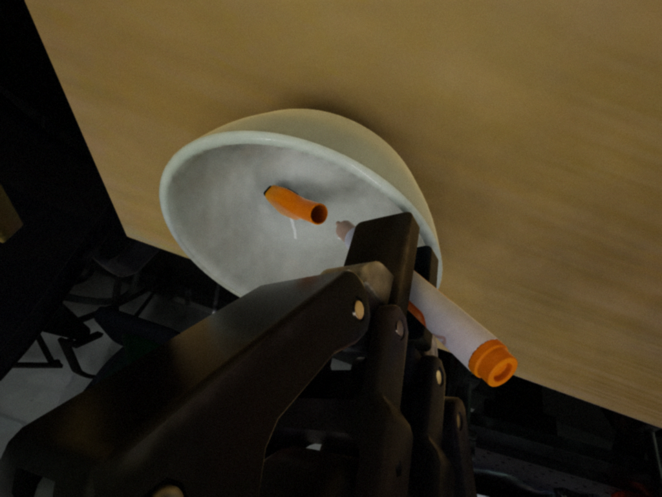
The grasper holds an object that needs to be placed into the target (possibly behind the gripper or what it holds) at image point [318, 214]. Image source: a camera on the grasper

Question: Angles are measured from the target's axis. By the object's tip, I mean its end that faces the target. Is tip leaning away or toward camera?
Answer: away
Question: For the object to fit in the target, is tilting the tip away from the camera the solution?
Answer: No
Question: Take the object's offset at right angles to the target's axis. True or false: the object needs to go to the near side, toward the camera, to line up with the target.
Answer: False
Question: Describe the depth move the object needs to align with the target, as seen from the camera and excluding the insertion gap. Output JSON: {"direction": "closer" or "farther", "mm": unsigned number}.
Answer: {"direction": "farther", "mm": 2.8}
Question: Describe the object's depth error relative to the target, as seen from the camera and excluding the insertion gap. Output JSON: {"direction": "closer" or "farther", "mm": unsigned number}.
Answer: {"direction": "closer", "mm": 2.8}
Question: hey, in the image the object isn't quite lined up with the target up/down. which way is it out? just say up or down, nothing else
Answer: down
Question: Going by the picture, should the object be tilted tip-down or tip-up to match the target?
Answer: tip-down
